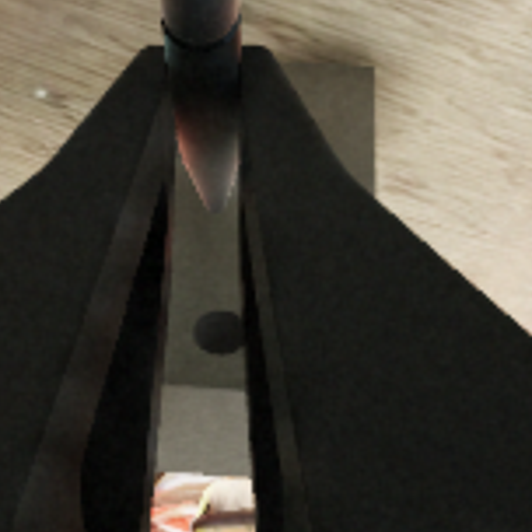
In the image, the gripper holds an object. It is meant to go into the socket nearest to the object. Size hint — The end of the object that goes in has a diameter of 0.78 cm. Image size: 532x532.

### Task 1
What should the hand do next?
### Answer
Tilt the object's rear end 21° away from the camera, pivoting on its leading end. Then slide it straight in.

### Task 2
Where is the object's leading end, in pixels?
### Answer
(215, 203)

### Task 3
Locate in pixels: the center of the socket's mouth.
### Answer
(220, 332)

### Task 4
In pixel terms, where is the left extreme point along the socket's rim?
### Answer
(192, 333)

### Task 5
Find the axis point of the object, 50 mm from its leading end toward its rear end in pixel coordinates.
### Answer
(202, 28)

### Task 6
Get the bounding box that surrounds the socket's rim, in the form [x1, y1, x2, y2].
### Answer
[192, 310, 248, 355]

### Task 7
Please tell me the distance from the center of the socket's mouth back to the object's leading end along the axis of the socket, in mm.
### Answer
32.9 mm

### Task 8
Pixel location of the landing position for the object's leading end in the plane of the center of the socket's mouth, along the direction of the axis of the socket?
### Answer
(220, 332)

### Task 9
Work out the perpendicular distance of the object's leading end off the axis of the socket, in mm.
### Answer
0.1 mm
